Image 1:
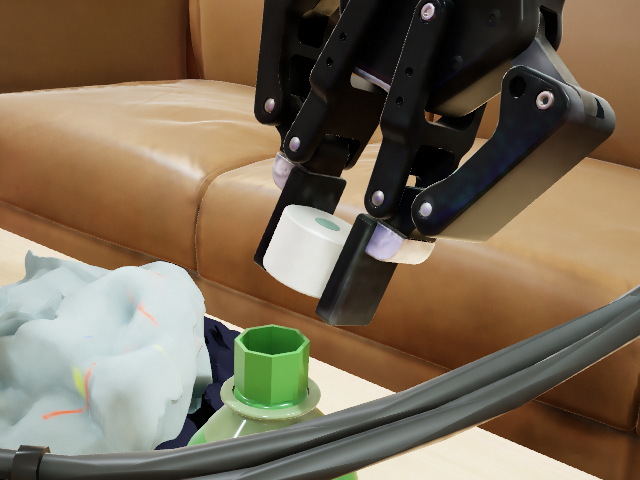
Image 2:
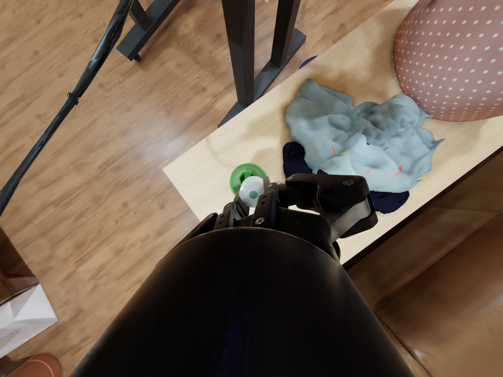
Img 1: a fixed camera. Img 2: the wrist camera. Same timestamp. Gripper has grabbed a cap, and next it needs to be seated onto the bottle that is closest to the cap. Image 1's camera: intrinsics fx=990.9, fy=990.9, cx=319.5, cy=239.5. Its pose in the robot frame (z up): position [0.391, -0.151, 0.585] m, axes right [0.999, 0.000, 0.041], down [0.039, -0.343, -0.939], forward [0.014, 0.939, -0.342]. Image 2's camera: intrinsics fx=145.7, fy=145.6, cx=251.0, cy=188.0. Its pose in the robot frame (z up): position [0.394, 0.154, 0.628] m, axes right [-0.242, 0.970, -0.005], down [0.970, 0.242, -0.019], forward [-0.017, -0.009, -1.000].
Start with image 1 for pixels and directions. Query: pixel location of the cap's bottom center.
[303, 278]
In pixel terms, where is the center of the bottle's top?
[272, 340]
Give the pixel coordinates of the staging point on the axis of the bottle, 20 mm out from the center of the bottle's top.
[273, 284]
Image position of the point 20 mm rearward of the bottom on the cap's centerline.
[326, 225]
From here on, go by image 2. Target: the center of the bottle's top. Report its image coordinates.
[247, 179]
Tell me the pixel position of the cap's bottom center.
[254, 188]
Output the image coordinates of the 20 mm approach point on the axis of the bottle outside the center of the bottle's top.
[247, 177]
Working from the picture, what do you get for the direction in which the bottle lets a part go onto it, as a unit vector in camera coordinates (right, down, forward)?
[0.00, 0.02, 1.00]
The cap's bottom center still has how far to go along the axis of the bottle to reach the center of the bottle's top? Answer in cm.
1.80 cm
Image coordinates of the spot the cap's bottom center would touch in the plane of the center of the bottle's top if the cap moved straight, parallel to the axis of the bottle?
[253, 188]
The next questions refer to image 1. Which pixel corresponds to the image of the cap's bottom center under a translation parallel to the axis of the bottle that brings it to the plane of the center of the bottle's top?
[301, 327]
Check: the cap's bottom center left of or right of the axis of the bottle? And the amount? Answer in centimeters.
right, 0.98 cm
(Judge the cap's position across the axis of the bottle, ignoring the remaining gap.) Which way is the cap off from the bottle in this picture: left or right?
right
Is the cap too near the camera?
No
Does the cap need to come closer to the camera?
Yes.
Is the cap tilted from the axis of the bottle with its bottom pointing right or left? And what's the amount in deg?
left, 20°
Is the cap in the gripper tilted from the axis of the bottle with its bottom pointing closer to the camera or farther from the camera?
closer
